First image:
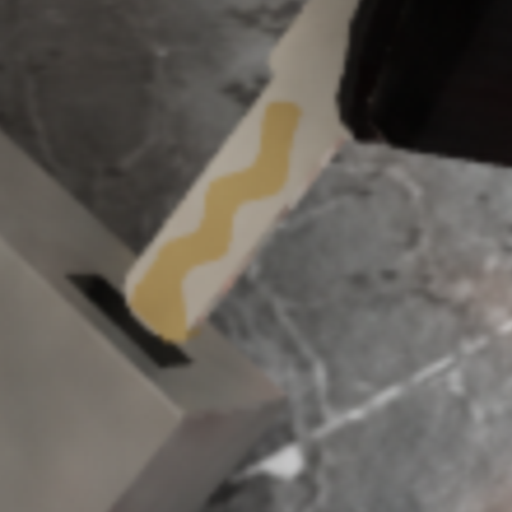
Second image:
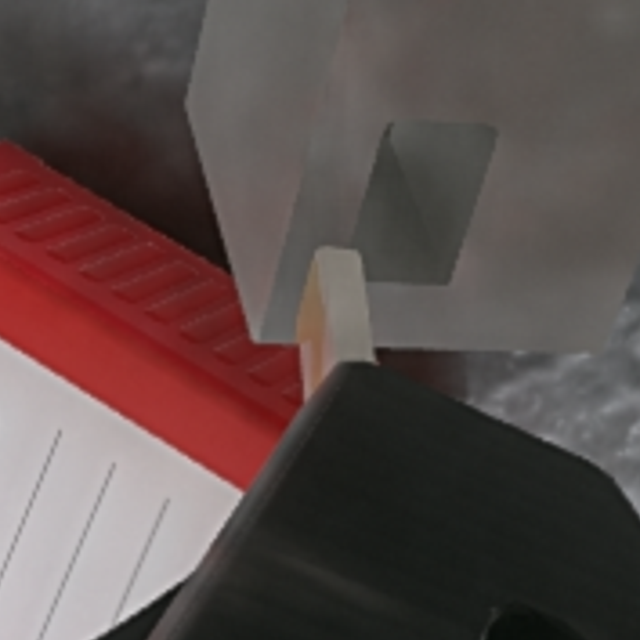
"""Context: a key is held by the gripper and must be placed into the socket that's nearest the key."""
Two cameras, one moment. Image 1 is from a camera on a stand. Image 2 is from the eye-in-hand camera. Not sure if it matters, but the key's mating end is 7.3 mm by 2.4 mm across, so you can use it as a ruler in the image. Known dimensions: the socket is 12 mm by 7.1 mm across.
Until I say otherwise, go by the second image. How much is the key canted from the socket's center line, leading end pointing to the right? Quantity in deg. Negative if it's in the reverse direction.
8

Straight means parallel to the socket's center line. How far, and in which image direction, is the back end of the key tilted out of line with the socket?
8° to the left

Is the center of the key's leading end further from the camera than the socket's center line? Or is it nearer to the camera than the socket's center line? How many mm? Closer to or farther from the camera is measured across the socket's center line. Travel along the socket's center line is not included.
0.4 mm further
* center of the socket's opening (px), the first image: [128, 318]
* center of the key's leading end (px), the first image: [150, 323]
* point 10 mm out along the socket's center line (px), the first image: [199, 227]
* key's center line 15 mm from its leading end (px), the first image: [258, 182]
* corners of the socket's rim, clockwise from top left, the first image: [61, 273], [98, 273], [195, 364], [160, 367]
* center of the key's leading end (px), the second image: [326, 278]
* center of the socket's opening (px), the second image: [419, 204]
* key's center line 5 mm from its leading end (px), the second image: [332, 335]
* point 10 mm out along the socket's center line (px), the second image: [463, 314]
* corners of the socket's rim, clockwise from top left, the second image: [386, 118], [502, 125], [449, 285], [339, 281]
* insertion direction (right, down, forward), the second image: [-0.19, -0.61, 0.77]
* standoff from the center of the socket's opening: 2.8 mm
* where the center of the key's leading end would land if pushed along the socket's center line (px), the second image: [316, 248]
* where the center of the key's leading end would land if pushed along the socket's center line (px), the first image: [129, 349]

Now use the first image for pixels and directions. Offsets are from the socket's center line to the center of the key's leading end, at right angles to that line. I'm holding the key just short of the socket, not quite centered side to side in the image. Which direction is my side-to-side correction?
Leftward.
